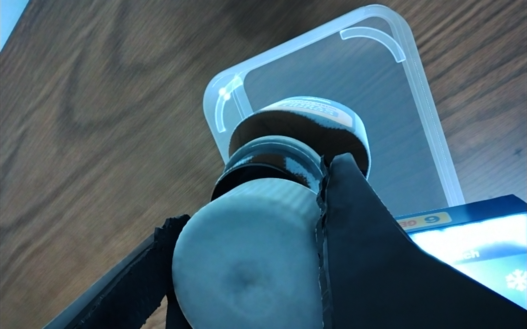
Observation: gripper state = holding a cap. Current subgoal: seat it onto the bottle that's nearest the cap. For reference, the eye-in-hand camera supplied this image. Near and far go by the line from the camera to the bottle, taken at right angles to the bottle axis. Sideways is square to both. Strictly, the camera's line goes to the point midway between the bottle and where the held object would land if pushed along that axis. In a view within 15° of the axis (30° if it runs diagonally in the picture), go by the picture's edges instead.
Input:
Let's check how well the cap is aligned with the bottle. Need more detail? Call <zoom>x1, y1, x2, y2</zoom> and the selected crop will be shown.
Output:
<zoom>150, 39, 440, 329</zoom>
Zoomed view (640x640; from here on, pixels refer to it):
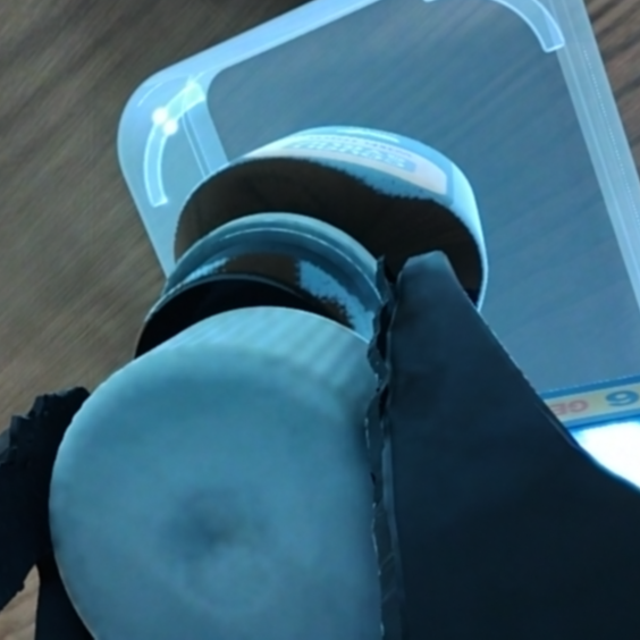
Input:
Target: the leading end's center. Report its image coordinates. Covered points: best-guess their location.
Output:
(274,468)
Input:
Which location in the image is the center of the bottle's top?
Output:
(242,392)
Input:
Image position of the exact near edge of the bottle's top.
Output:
(295,288)
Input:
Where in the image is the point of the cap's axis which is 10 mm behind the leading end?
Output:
(241,514)
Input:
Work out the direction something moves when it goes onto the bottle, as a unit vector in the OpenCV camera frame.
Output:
[0.25, -0.28, 0.93]
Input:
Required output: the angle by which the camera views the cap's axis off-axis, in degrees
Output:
27
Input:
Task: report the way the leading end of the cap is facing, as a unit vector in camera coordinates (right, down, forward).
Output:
[0.29, -0.13, 0.95]
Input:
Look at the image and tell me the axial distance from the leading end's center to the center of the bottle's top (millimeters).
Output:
7
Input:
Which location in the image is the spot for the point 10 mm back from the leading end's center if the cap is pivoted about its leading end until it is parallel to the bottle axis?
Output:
(246,531)
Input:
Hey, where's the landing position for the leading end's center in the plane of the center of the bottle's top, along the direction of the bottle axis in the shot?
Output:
(289,433)
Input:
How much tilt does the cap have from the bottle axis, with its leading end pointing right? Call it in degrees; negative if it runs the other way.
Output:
5
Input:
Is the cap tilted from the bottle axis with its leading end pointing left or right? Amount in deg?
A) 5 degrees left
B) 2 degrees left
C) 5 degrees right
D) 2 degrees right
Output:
C
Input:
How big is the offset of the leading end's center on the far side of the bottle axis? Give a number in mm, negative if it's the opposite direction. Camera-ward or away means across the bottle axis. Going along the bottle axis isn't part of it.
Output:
1
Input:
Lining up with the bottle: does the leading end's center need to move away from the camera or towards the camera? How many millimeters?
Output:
1 mm towards
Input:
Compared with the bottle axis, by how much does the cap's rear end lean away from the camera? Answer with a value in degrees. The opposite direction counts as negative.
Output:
-6
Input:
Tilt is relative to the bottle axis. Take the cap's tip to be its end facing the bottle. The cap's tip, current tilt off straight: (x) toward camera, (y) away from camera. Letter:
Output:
y
